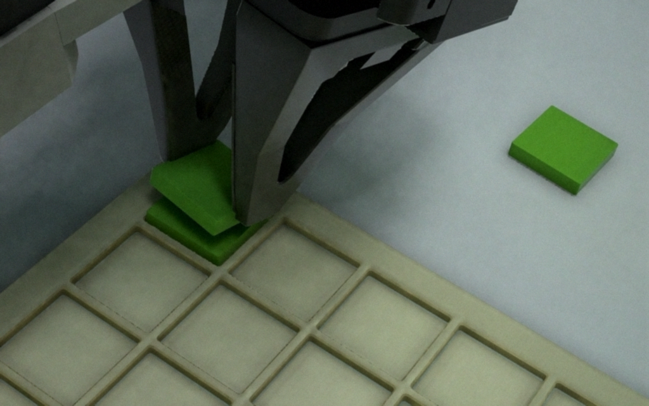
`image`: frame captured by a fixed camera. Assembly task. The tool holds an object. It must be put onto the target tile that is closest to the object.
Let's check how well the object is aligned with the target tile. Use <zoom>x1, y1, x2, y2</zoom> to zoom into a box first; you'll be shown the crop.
<zoom>70, 80, 310, 320</zoom>
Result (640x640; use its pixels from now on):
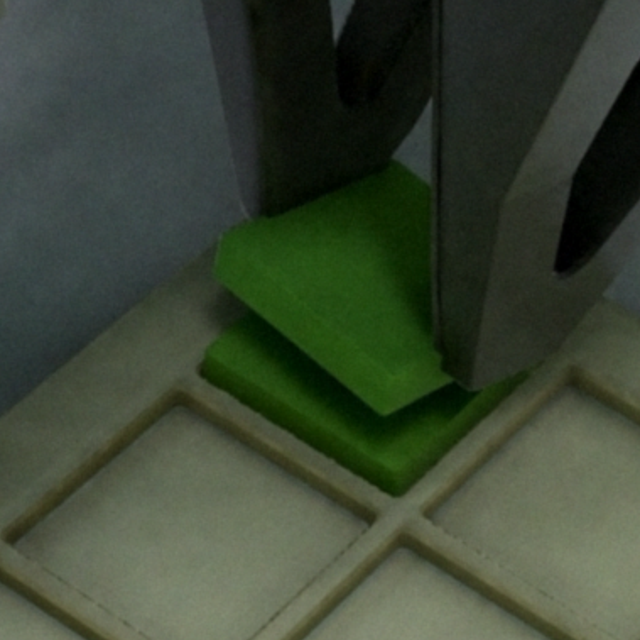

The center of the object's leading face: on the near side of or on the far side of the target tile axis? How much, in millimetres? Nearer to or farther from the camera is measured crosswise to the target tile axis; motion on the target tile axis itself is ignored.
near side, 1 mm

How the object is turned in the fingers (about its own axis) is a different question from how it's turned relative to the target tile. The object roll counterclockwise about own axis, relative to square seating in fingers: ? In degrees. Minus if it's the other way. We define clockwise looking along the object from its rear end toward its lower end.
1

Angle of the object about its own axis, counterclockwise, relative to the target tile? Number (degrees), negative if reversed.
-8

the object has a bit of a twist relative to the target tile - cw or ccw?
cw

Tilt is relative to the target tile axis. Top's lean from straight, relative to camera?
8° away from the camera.

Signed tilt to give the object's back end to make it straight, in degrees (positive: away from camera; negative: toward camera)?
-8°

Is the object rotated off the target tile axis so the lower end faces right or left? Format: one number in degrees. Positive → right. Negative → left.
-8

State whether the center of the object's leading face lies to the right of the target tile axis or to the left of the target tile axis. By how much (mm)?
right, 1 mm
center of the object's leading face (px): [383, 302]
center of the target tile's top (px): [375, 340]
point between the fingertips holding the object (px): [394, 286]
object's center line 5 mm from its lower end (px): [393, 264]
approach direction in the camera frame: [-0.13, 0.68, 0.72]
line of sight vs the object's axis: 51 degrees

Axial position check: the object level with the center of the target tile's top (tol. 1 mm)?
no
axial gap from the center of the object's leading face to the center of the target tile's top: 6 mm
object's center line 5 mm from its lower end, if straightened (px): [386, 268]
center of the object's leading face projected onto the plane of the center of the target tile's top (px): [380, 345]
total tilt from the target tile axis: 11 degrees
